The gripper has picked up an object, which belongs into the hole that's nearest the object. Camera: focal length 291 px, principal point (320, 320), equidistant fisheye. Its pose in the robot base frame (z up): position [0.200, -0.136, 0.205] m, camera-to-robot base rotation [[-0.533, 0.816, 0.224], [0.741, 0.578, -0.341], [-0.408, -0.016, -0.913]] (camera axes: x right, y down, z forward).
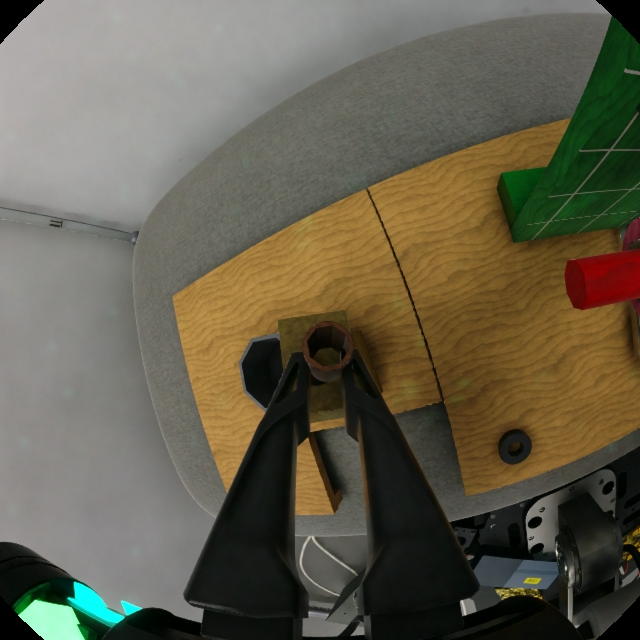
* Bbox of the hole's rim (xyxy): [298, 352, 333, 385]

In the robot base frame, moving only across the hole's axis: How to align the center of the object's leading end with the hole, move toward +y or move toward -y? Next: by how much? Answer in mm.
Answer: 7.3 mm -y
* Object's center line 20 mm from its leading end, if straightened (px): (328, 340)
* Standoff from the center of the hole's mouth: 21.1 mm

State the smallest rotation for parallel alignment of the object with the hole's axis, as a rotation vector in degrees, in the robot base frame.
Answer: [6, -9, 4]
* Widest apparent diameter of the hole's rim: 36 px
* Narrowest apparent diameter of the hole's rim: 33 px
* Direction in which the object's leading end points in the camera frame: [0.02, 0.31, 0.95]

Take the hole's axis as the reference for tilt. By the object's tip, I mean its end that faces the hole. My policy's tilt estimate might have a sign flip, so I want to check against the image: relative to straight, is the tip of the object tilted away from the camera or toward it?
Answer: The tip is tilted away from the camera.

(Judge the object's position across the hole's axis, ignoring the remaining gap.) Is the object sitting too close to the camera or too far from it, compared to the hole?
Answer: Too close

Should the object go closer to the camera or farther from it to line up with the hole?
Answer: Farther
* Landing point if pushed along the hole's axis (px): (327, 379)
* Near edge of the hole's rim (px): (316, 385)

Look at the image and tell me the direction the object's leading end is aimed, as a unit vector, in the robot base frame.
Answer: [0.45, -0.13, -0.88]
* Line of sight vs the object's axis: 9°
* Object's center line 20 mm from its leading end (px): (327, 352)
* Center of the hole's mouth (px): (316, 368)

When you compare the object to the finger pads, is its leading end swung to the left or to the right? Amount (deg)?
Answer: 0°

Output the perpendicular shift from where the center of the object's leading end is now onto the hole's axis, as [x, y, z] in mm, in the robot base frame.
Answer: [-0.5, -7.3, -0.3]
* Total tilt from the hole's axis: 12°
